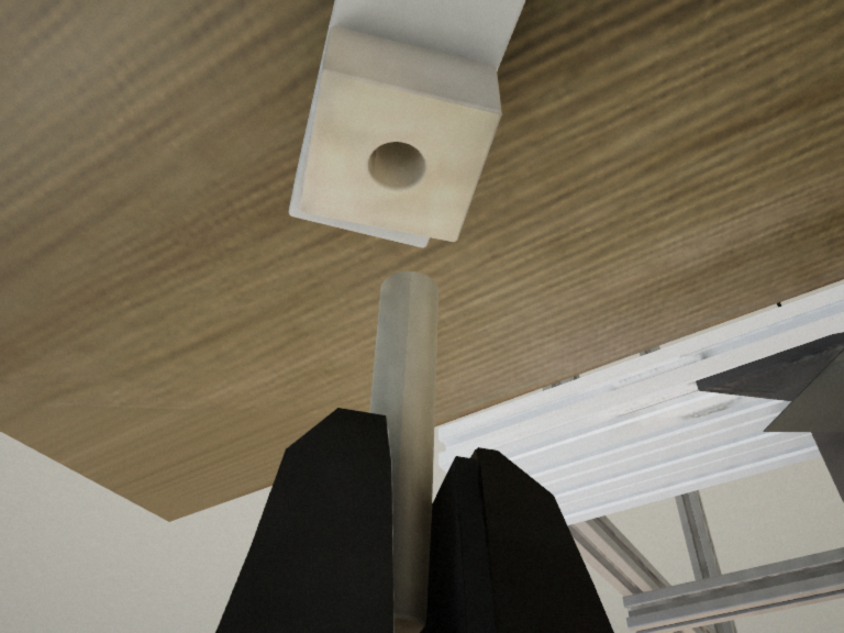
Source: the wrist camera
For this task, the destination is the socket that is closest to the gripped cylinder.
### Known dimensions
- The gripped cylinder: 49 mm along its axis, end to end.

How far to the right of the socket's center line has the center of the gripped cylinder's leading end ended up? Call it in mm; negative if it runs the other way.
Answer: 2.8
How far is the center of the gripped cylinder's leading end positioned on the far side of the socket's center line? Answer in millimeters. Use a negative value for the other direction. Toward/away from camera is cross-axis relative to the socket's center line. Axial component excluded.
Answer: 3.5
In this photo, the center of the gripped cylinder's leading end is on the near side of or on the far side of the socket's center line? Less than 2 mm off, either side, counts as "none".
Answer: far side
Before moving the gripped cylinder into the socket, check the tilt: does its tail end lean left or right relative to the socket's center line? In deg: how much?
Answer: left, 1 degree
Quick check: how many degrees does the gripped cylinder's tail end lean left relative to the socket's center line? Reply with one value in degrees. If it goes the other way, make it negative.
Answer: 1
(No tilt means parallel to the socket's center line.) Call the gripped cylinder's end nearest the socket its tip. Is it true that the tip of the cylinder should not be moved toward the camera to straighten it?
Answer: Yes
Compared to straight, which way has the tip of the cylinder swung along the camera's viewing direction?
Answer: Toward the camera
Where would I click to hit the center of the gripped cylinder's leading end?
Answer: [409, 290]
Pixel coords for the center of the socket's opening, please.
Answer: [396, 167]
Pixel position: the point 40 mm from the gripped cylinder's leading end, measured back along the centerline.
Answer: [394, 548]
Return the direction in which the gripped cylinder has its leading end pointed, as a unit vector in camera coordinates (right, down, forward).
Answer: [0.04, -0.79, 0.61]
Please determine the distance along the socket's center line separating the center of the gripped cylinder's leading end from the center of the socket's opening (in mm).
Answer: 26.0 mm
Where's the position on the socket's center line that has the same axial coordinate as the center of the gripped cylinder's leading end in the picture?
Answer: [391, 272]
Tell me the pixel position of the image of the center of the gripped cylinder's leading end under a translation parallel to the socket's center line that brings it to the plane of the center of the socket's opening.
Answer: [412, 184]
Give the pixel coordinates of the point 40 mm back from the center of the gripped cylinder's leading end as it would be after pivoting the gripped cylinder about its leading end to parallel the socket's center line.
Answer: [403, 536]
